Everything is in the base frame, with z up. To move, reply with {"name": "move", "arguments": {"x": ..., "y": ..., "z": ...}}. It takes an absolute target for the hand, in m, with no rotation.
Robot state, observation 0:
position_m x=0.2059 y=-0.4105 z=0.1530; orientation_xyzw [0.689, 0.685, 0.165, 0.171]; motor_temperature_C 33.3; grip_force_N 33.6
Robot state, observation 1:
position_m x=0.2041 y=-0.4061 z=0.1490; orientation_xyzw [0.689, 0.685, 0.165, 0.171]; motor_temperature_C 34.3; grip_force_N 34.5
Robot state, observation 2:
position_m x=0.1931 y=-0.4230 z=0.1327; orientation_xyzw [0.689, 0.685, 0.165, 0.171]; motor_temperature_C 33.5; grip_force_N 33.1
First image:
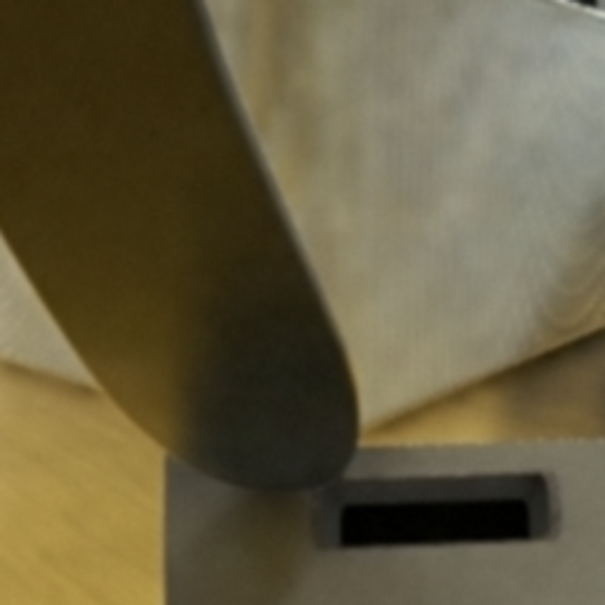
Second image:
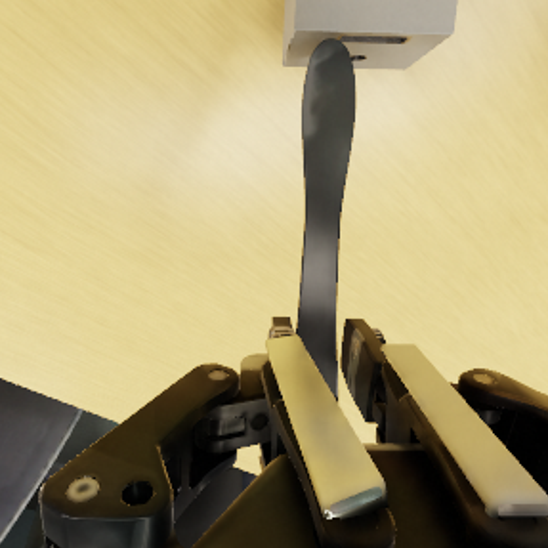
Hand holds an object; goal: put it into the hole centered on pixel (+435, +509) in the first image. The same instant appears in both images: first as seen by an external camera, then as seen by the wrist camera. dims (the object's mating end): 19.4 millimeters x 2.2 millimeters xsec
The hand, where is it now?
x=0.1931 y=-0.4230 z=0.1327
